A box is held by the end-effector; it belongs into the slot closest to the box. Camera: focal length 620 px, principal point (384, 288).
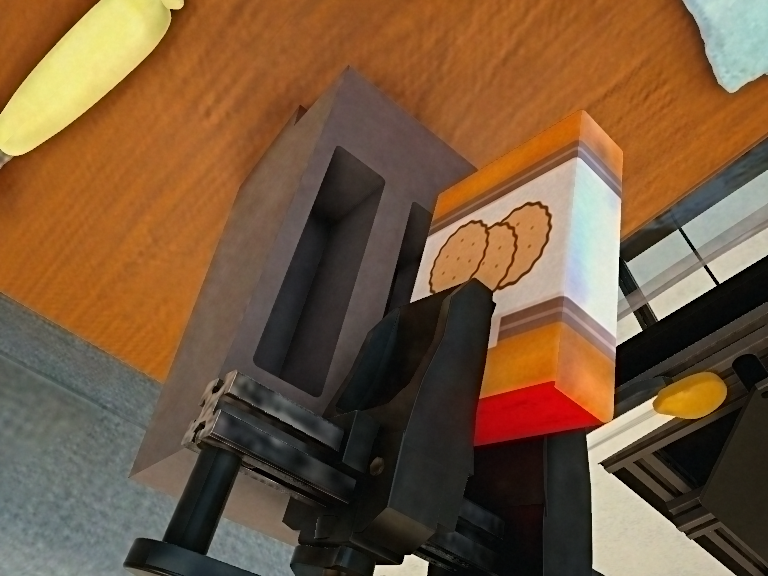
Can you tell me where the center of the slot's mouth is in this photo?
(414, 311)
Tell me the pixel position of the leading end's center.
(433, 311)
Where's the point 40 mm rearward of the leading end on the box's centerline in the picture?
(564, 257)
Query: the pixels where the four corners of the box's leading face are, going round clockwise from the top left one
(437, 192), (477, 226), (429, 456), (374, 425)
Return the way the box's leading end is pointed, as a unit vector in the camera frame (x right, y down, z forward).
[-0.63, 0.31, 0.71]
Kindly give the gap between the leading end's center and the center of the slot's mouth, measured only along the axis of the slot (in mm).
8.1 mm
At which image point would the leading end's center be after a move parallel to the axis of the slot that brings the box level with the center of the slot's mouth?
(413, 322)
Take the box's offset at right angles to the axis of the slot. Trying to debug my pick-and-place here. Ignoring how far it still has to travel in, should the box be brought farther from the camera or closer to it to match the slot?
Farther
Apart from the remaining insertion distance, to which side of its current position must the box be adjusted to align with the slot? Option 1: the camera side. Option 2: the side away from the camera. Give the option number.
2
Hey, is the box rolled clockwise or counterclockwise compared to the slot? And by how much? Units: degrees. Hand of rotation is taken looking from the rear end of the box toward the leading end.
0°
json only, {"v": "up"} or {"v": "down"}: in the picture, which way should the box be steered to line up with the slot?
{"v": "up"}
